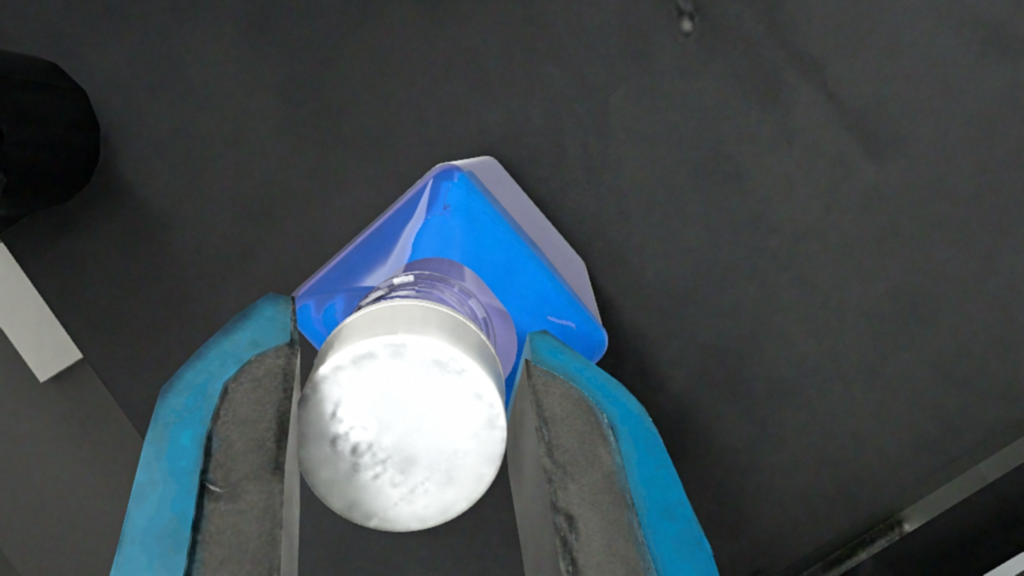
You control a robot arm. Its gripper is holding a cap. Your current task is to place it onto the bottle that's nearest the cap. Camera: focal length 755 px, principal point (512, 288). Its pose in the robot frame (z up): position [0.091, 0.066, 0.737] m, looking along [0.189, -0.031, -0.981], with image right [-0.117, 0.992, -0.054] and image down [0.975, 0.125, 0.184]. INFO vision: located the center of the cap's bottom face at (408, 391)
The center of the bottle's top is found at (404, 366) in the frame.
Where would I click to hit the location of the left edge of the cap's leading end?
(310, 394)

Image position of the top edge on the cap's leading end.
(405, 297)

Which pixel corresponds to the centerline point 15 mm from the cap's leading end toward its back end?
(403, 420)

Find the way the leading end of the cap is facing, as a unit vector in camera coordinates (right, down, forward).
[-0.07, -0.24, 0.97]

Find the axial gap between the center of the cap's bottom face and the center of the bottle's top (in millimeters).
16.8 mm

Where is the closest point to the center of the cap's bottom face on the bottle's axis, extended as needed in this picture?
(388, 389)

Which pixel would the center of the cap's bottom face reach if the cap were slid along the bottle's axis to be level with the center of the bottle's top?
(421, 368)

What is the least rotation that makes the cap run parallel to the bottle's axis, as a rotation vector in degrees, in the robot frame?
[7, -2, 0]

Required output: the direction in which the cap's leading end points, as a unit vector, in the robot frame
[-0.04, -0.13, -0.99]

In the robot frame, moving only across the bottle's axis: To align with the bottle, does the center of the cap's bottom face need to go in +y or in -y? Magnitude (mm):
-y, 4.2 mm

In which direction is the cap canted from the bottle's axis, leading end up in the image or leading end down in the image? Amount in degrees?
up, 3°

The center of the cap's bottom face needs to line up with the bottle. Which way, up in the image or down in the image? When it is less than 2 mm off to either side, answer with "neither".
neither
